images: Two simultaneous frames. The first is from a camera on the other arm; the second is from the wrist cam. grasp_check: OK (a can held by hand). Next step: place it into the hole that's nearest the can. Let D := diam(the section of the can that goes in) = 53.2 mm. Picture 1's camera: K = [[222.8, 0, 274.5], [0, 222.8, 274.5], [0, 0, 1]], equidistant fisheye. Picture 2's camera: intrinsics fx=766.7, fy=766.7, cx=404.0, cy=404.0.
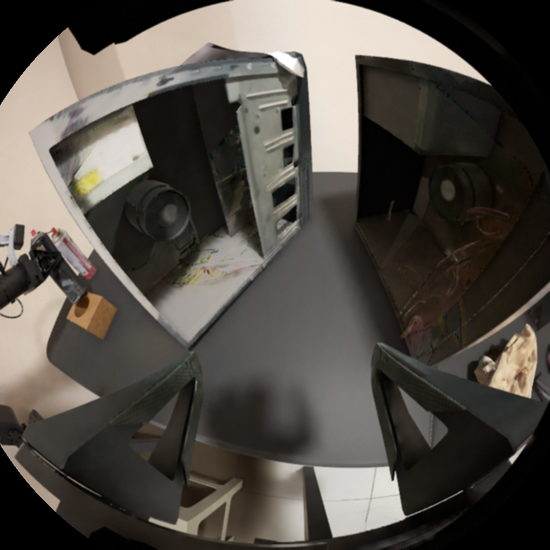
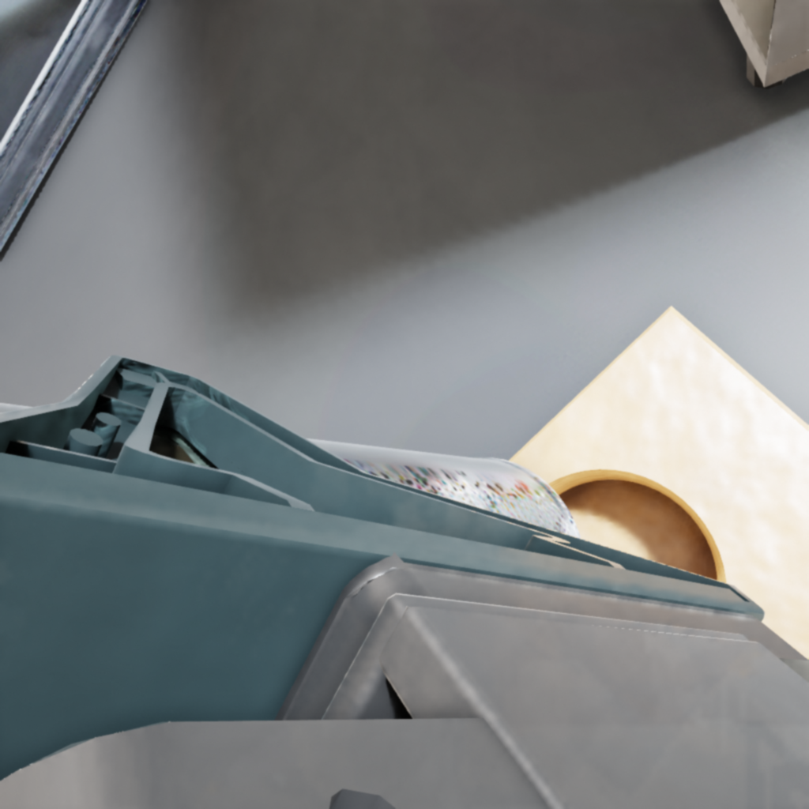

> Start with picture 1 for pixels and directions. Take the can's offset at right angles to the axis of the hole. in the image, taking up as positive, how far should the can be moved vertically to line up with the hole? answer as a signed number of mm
-18 mm
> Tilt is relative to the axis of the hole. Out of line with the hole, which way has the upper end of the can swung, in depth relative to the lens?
Away from the lens
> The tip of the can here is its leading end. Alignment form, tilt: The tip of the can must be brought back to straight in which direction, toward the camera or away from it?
The tip must be brought back 16° away from the camera.
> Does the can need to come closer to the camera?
Yes.
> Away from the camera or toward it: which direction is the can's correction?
Toward the camera.
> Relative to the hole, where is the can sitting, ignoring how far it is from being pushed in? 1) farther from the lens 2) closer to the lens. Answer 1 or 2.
1
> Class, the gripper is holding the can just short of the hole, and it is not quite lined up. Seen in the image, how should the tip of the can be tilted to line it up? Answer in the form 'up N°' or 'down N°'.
up 9°
